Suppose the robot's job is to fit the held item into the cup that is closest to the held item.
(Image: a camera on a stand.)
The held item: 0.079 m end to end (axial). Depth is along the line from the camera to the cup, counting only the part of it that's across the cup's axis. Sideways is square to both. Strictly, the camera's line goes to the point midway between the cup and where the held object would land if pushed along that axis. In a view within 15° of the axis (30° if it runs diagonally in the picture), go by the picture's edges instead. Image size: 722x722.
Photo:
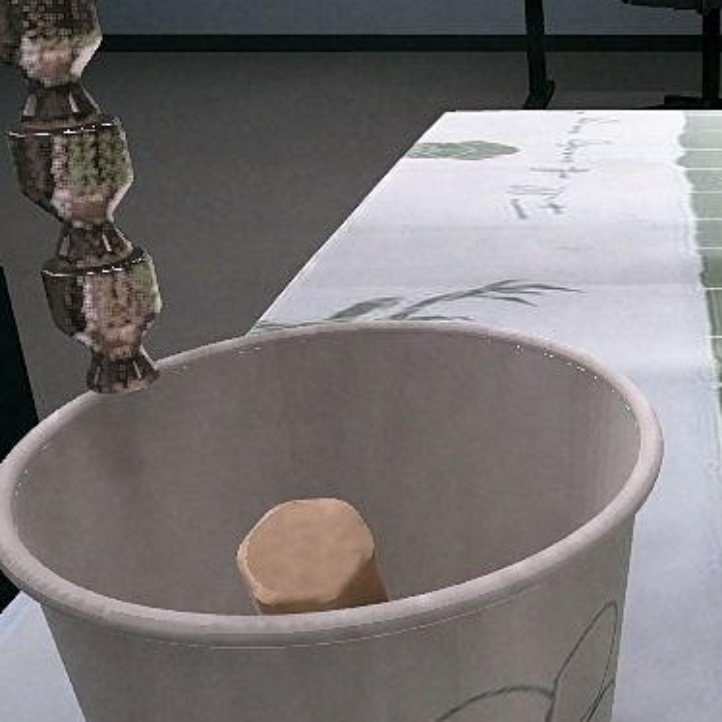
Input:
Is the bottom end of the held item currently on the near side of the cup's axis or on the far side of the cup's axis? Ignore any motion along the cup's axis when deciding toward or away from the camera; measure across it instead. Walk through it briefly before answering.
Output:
Leading end at (124, 382), cup at (352, 431)
Gap along the axis ≈ 2.6 mm
Pushed straight in, it lands at (128, 401)
Its miss has a component of 64.0 px to the far side
Scale that way ≈ 3.27 px/mm
Offset = 64.0 / 3.27 = 19.6 mm
=> Far side

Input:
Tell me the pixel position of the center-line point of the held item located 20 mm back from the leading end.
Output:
(87, 223)

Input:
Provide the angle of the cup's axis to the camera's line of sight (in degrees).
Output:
66

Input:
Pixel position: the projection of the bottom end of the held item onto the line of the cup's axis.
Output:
(349, 411)
